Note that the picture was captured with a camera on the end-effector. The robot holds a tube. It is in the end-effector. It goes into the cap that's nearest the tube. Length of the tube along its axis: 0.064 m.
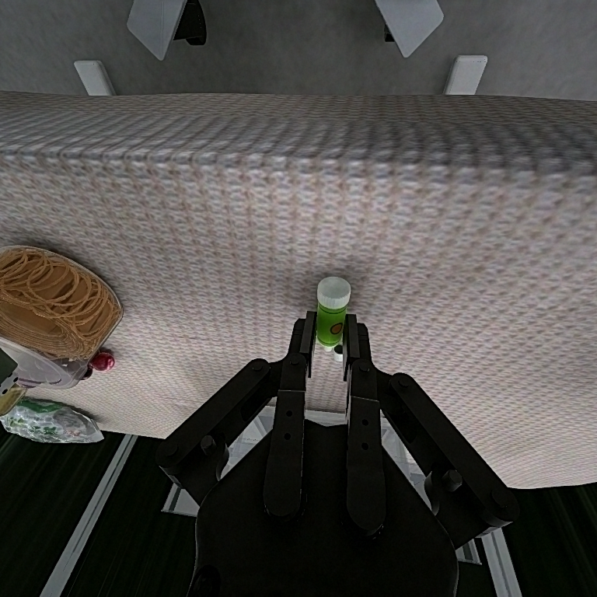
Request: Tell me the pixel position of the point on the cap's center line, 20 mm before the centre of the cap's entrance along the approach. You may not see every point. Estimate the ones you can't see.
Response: (342, 334)

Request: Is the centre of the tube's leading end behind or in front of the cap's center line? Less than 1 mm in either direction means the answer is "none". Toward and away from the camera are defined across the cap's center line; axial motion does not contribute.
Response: in front

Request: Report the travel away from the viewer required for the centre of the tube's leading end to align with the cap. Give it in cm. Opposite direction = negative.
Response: 0.51

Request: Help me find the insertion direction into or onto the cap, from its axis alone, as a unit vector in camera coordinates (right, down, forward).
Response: [0.04, 0.68, 0.74]

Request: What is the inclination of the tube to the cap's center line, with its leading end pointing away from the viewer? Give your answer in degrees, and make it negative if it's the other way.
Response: 0

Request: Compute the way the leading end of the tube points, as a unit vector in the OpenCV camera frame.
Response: [0.03, 0.68, 0.73]

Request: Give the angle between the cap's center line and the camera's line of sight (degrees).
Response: 32°

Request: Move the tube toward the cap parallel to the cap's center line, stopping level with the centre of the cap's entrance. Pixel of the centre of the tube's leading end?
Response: (327, 353)

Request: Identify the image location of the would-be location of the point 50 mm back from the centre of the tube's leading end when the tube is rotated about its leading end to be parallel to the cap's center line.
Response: (331, 303)

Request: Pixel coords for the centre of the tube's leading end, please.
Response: (327, 347)

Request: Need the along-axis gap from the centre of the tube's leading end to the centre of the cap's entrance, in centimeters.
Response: 0.78 cm

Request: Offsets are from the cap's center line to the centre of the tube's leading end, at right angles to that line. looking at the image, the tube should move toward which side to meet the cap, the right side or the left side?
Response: the right side

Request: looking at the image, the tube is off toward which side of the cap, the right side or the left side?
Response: the left side
